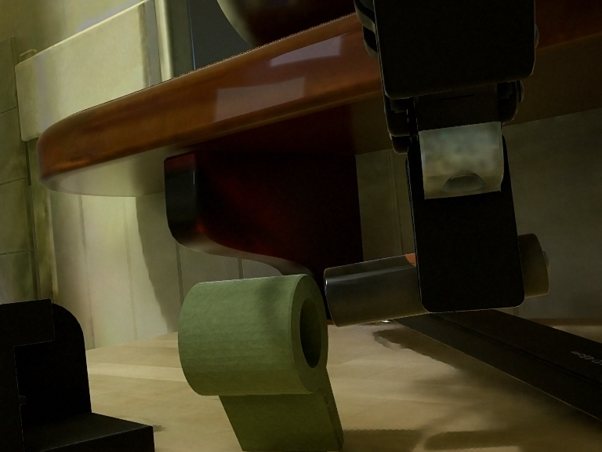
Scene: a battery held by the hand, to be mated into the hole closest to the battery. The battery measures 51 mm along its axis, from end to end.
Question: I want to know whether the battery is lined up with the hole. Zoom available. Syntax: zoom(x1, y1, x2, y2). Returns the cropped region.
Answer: zoom(240, 200, 490, 450)
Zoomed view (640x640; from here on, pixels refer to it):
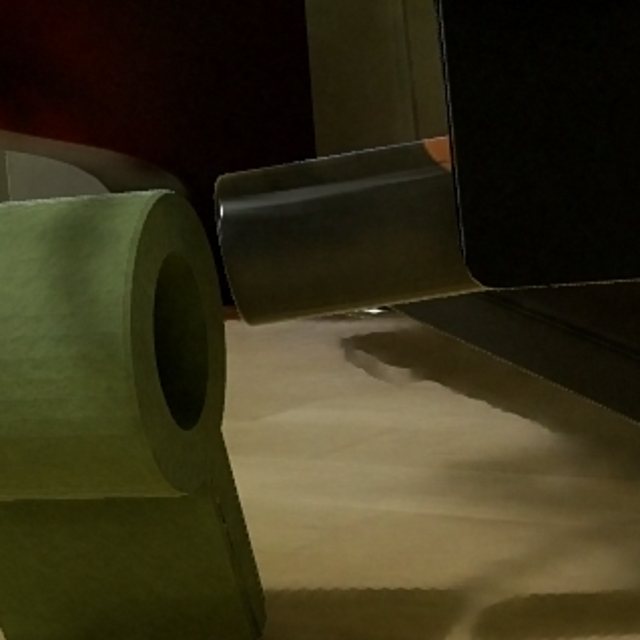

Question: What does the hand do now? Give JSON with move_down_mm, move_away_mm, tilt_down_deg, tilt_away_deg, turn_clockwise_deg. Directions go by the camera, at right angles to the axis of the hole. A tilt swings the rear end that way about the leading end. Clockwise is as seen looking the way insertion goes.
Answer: {"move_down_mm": 7.7, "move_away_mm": 0.1, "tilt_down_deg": 7, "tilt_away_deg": -8, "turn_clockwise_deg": 0}

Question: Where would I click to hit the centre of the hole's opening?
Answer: (181, 340)

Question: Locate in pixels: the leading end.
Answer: (225, 253)

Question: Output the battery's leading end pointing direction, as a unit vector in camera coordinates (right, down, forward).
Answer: [-0.96, 0.21, 0.17]

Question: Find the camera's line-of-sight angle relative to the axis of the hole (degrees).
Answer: 71

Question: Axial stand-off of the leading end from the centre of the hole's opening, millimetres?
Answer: 5 mm

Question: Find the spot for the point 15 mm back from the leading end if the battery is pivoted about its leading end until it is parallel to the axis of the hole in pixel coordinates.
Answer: (385, 242)

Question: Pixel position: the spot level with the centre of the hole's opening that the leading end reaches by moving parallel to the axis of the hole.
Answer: (176, 256)
